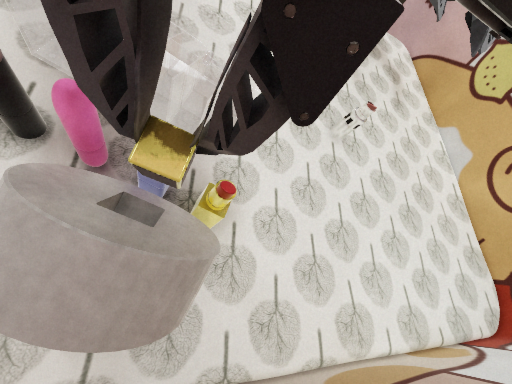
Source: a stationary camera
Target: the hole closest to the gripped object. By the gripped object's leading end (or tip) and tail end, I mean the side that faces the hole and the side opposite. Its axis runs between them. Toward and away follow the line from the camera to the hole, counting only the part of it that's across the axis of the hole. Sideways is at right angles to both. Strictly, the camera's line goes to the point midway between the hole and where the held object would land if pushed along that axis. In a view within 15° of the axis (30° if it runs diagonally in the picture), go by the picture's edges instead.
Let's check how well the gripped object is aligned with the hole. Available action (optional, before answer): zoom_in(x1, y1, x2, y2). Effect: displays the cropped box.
zoom_in(50, 70, 220, 240)
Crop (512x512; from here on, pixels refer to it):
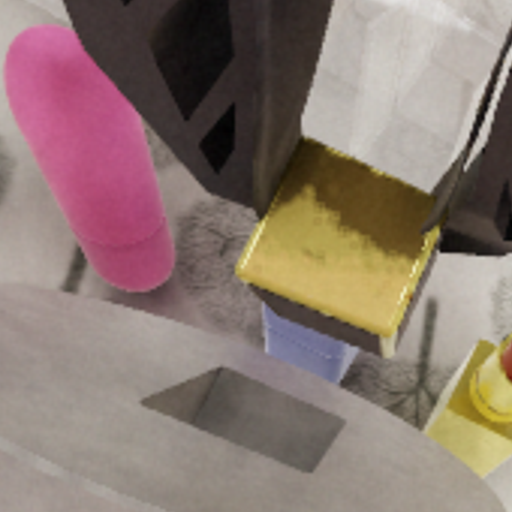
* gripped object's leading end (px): x=324, y=325
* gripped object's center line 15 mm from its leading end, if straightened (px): x=369, y=239
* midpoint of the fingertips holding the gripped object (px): x=354, y=264
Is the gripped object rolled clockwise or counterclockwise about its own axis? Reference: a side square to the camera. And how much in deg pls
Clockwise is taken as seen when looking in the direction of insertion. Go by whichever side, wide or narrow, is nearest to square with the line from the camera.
7° clockwise
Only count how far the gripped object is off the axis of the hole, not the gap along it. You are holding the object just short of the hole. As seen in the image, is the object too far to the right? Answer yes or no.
Yes
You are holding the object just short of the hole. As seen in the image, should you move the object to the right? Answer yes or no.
No
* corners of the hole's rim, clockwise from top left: x=134, y=402, x=222, y=365, x=347, y=420, x=311, y=475
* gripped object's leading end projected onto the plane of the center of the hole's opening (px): x=275, y=419
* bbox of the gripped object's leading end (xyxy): [228, 274, 391, 361]
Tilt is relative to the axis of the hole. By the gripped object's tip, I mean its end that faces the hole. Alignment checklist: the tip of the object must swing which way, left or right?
left
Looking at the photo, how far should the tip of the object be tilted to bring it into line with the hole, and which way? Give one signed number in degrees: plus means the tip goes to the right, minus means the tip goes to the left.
-2°
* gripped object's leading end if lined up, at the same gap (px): x=310, y=318
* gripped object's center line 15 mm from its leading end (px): x=364, y=239
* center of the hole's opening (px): x=261, y=413
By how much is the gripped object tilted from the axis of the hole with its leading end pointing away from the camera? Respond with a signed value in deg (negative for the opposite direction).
-13
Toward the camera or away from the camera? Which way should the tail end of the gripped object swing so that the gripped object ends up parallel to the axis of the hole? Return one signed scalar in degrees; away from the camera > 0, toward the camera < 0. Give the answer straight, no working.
-13
